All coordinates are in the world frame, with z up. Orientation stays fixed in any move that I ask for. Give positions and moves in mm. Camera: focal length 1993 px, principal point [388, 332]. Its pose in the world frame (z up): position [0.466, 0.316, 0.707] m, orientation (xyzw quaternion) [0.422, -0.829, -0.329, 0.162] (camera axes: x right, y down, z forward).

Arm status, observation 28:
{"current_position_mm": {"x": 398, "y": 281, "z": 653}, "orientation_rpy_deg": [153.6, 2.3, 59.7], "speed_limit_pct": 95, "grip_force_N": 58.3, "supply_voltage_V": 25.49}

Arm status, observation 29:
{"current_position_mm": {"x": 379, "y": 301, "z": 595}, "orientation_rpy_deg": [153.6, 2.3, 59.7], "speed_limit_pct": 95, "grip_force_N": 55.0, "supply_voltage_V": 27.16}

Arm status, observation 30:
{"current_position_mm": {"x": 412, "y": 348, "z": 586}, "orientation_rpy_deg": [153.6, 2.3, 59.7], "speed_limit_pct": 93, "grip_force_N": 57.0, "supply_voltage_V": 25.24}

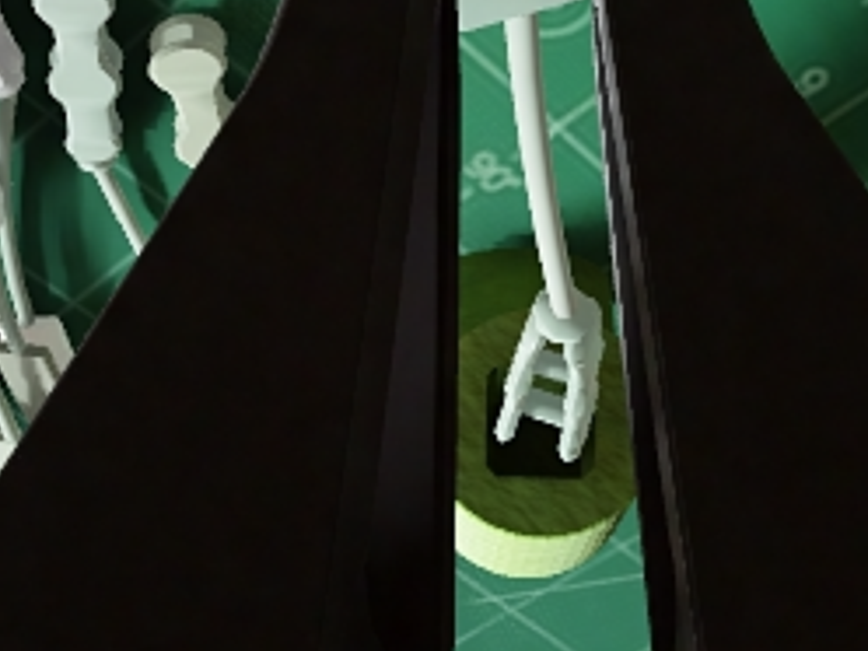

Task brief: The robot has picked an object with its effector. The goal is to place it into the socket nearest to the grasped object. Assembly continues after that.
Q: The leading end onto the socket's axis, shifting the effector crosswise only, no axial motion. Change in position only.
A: {"x": 1, "y": -1, "z": -2}

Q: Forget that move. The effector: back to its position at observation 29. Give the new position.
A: {"x": 379, "y": 301, "z": 595}
